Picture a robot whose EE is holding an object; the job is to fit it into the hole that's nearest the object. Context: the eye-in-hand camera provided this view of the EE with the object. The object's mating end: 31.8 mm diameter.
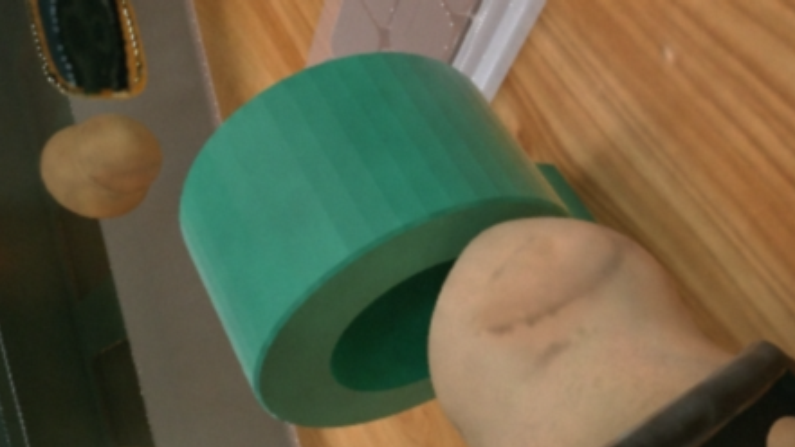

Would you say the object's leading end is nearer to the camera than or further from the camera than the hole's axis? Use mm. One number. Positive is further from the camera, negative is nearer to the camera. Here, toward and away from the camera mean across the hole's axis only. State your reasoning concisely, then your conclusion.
Leading end at [488, 237], hole at [434, 326]
Gap along the axis ≈ 1.4 mm
Pushed straight in, it lands at [483, 229]
Its miss has a component of 57.0 px nearer to the camera
Scale that way ≈ 3.39 px/mm
Offset = 57.0 / 3.39 = 16.8 mm
Answer: -16.8
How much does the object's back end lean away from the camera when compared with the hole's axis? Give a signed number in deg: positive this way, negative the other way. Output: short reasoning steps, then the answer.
If it were straight, the object would be seen about 60° from end-on
It's seen about 61° from end-on
Its back end leans 61 - 60 = 1° further from the camera, so its leading end points nearer to the camera
Answer: 1
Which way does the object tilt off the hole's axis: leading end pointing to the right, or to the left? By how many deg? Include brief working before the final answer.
Leading end at [488, 237]
20 mm back along its center line: [566, 359]
If it were straight, that would be at [568, 356]
The difference has a component of 3.4 px to the left
At about 8.19 px/mm, that's 3.4 / 8.19 = 0.4 mm
Its back end leans asin(0.4 / 20) = 1° that way, so its leading end points to the right
Answer: Right, 1 degree
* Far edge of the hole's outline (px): [461, 360]
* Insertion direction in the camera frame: [-0.52, -0.77, 0.37]
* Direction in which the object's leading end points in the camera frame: [-0.51, -0.79, 0.35]
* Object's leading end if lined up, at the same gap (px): [438, 333]
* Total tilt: 2 degrees
